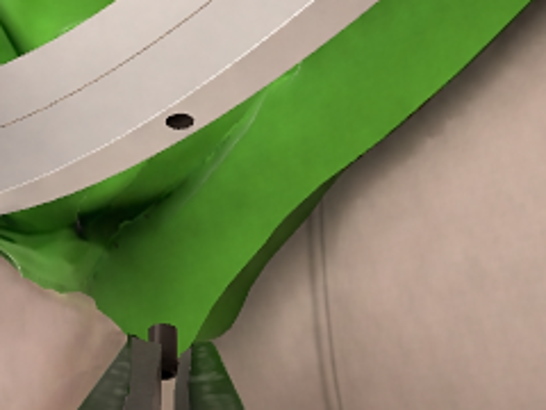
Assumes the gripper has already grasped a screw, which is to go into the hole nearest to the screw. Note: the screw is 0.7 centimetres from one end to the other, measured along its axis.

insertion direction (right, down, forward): [-0.03, -0.90, 0.43]
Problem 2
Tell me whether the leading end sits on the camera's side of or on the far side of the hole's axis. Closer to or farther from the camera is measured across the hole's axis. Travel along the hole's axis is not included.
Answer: far side
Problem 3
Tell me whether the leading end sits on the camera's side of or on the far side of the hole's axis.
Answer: far side
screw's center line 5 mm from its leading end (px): (163, 361)
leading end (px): (162, 329)
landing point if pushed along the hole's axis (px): (158, 137)
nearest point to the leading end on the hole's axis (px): (186, 317)
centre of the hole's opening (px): (180, 121)
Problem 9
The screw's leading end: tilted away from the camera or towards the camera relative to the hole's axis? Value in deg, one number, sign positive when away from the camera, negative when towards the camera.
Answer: 3.5
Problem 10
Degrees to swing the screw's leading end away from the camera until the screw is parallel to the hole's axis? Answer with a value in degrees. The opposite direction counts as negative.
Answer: -3.5
